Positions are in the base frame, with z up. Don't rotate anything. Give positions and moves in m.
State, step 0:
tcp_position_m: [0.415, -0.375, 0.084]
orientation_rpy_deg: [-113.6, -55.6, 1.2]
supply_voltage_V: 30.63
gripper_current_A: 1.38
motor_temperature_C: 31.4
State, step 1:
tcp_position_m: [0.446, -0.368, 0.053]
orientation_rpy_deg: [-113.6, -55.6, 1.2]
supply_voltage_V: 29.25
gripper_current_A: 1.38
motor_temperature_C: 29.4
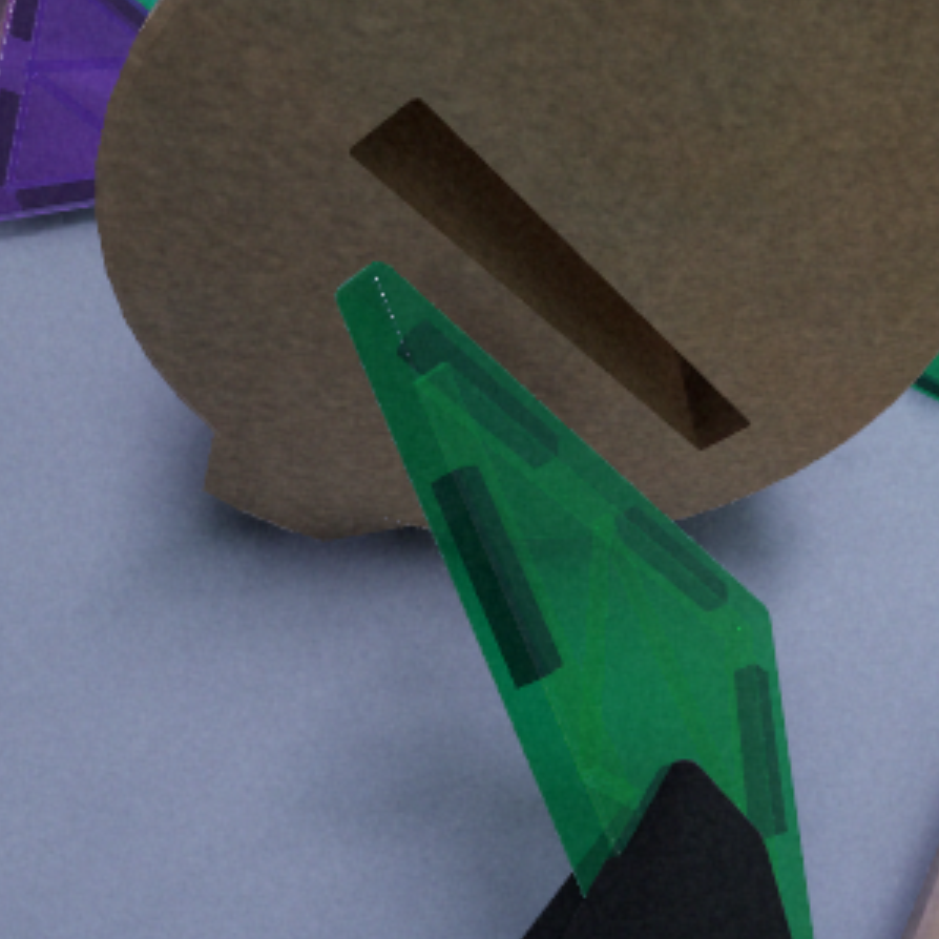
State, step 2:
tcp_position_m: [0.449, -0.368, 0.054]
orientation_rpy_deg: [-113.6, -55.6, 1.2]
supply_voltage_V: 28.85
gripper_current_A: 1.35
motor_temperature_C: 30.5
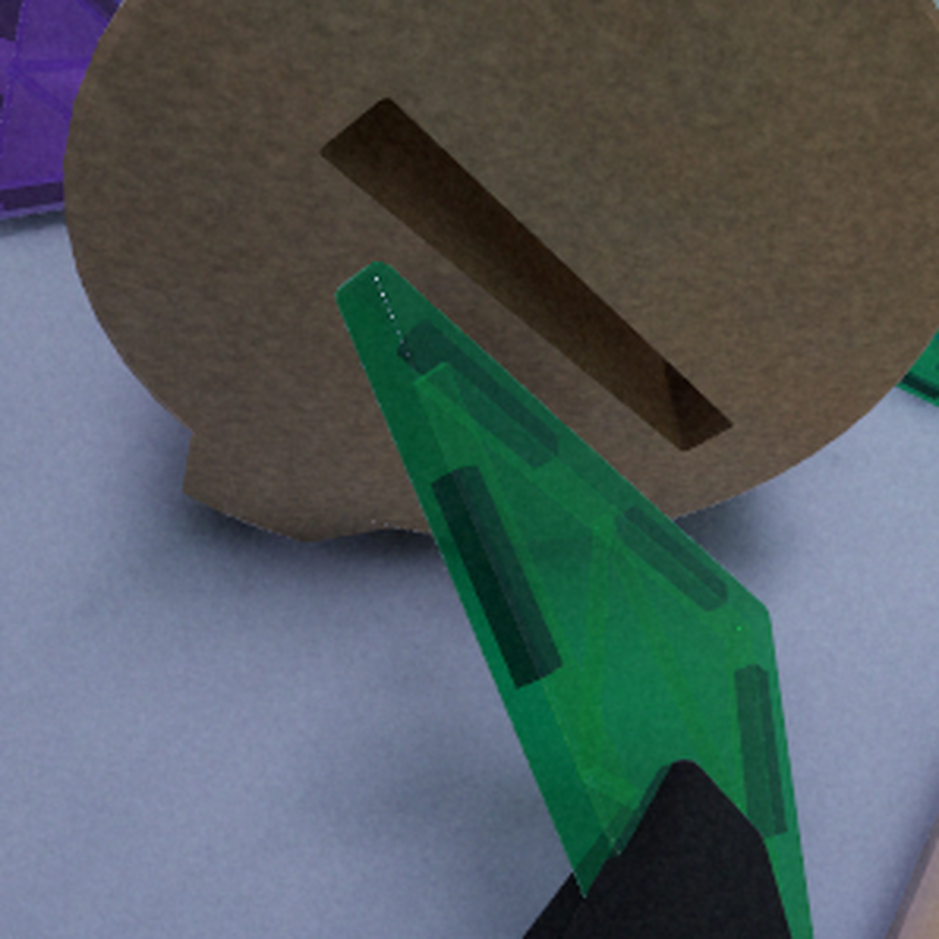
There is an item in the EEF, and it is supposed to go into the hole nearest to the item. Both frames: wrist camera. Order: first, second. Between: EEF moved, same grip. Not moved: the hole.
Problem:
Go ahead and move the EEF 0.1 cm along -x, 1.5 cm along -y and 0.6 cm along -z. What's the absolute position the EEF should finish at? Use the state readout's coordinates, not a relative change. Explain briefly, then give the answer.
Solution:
Now at [0.449, -0.368, 0.054]
Move by [-0.001, -0.015, -0.006]
x: 0.449 - 0.001 = 0.448
y: -0.368 - 0.015 = -0.383
z: 0.054 - 0.006 = 0.048
Answer: [0.448, -0.383, 0.048]
